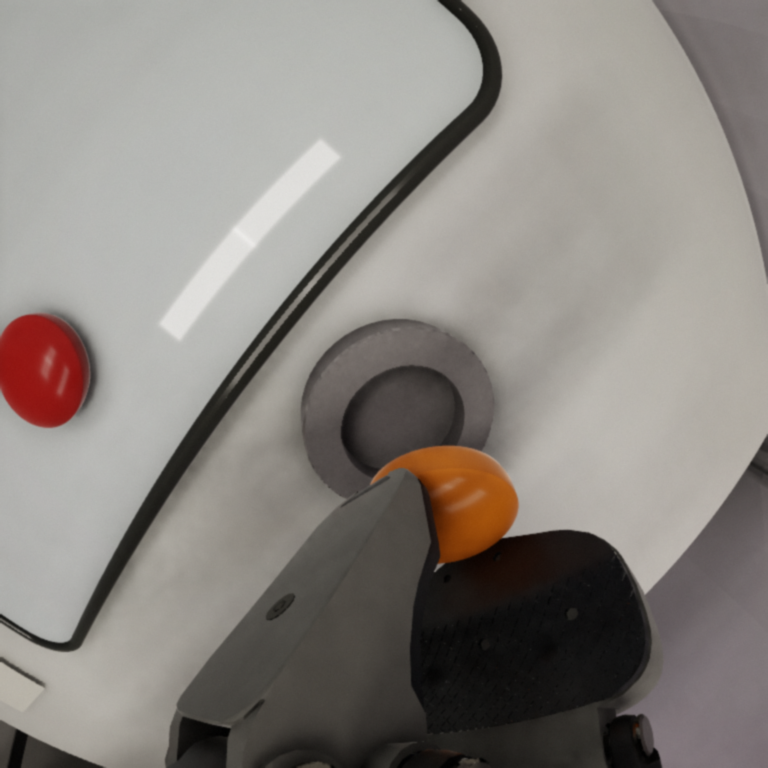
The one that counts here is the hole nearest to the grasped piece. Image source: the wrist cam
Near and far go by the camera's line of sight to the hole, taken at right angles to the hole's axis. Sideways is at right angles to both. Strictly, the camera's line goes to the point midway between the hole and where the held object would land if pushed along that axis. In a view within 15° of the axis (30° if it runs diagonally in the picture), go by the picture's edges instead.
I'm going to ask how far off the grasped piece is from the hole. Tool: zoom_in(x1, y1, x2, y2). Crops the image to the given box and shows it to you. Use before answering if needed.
zoom_in(240, 300, 560, 620)
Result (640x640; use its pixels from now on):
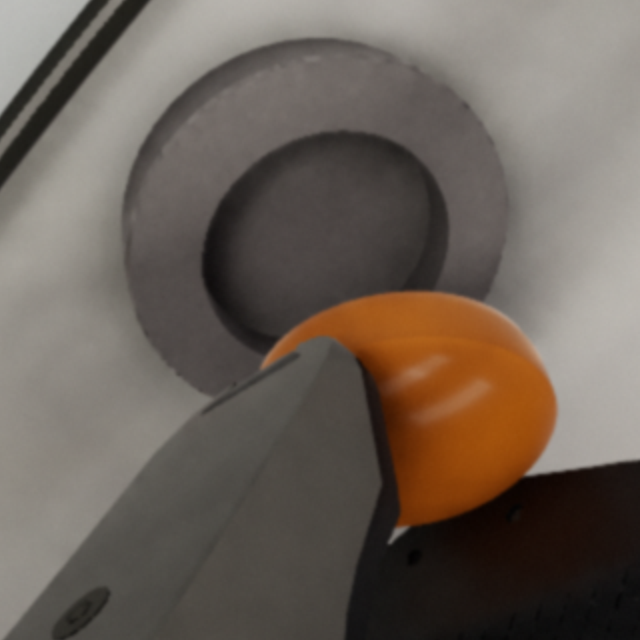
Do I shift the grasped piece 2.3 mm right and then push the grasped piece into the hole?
No. Swing the grasped piece's tail end 18.9° right and 5.9° toward the camera, pivoting on its leading end. Then make that move, and slide it straight in.
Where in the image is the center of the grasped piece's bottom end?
(396, 392)
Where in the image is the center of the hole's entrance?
(331, 255)
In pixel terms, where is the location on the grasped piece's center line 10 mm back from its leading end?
(407, 474)
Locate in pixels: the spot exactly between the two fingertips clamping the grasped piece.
(384, 411)
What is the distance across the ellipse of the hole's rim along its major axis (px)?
258 px
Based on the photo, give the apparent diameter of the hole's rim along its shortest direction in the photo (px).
219 px
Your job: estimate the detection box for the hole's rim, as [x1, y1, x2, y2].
[202, 131, 449, 363]
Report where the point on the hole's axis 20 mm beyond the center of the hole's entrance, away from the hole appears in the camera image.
(384, 334)
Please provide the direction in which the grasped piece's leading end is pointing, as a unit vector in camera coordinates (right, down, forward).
[-0.01, -0.57, 0.82]
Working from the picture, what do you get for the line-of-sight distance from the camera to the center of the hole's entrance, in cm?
10.3 cm
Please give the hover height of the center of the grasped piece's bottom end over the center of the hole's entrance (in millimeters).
28.5 mm
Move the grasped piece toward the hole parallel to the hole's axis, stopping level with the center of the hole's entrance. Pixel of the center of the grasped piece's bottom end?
(317, 267)
